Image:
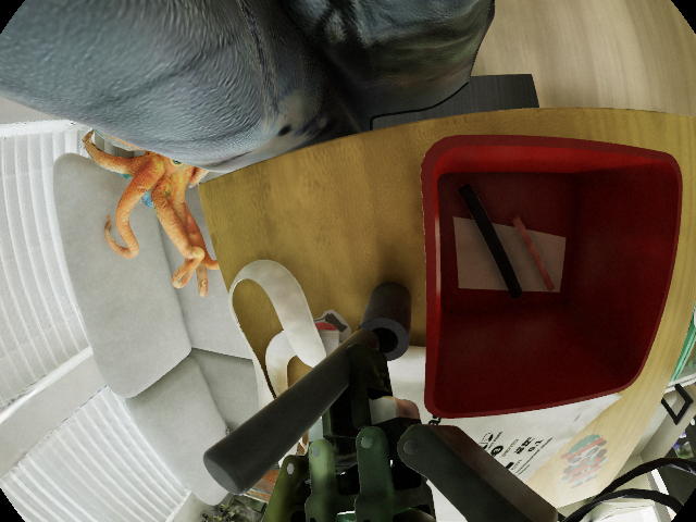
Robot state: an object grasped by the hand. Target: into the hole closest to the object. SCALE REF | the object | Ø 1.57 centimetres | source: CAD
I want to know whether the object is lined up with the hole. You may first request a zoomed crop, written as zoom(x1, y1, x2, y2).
zoom(250, 260, 450, 460)
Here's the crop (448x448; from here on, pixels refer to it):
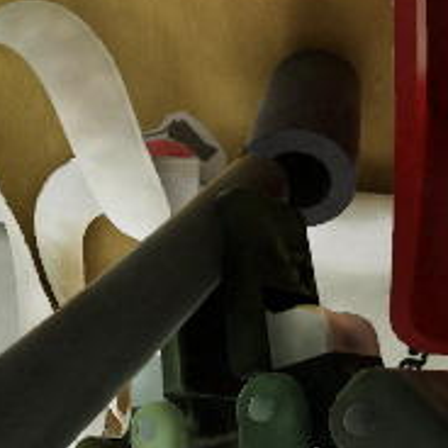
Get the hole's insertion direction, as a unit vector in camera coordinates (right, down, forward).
[0.22, -0.31, 0.93]
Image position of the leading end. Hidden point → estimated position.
(260, 182)
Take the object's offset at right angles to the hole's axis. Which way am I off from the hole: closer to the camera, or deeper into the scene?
Closer to the camera.
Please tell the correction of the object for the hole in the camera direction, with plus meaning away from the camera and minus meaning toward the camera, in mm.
+7.5 mm
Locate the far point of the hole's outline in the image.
(289, 208)
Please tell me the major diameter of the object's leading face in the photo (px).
65 px
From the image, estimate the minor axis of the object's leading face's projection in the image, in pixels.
55 px
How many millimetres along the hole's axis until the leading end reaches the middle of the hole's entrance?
15.0 mm
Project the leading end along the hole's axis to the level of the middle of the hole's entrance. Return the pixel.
(270, 150)
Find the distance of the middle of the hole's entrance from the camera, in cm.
17.3 cm
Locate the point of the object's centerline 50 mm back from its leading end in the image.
(158, 285)
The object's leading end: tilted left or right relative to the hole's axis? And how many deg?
right, 13.3°
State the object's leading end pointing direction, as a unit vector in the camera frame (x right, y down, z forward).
[0.42, -0.13, 0.90]
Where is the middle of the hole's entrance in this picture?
(296, 181)
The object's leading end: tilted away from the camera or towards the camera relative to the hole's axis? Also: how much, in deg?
away, 7.3°
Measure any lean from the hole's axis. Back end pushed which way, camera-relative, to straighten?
Away from the camera.
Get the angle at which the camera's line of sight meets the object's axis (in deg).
31.4°
